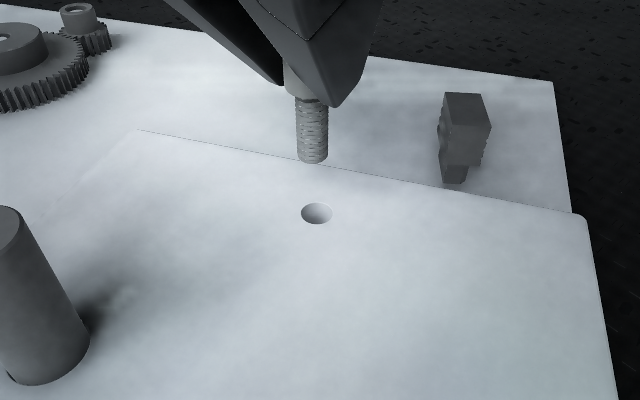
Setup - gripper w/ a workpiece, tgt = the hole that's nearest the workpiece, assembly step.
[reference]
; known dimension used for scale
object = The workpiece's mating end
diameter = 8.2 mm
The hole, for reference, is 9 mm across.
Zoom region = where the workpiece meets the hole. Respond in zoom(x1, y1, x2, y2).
zoom(200, 60, 420, 280)
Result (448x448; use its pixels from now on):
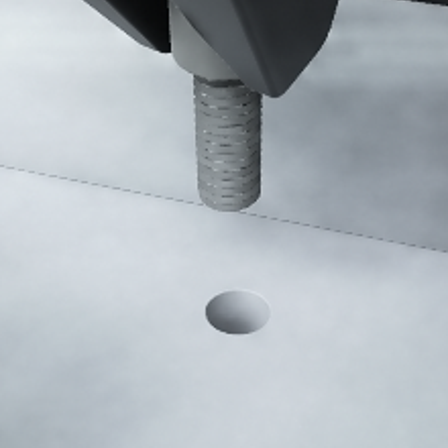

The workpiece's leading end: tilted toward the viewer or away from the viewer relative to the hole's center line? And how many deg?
1° away

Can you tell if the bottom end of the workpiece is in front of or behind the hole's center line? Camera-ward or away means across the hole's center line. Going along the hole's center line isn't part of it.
behind

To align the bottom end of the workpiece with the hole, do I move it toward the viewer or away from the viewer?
toward

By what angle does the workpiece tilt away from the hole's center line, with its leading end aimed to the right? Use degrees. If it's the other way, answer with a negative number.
+1

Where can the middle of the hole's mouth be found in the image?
x=237, y=311

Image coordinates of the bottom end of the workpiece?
x=229, y=192

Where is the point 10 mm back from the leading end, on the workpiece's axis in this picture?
x=228, y=127

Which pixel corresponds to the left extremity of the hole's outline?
x=206, y=310

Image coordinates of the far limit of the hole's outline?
x=238, y=289

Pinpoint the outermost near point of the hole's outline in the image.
x=237, y=333

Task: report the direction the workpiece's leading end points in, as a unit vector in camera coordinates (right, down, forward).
[0.00, 0.73, 0.68]

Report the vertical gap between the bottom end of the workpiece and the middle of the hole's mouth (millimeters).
19.2

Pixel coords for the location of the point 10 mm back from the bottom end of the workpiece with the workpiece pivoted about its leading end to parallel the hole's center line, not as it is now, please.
x=229, y=126

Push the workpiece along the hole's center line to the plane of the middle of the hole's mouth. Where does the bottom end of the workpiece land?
x=228, y=300
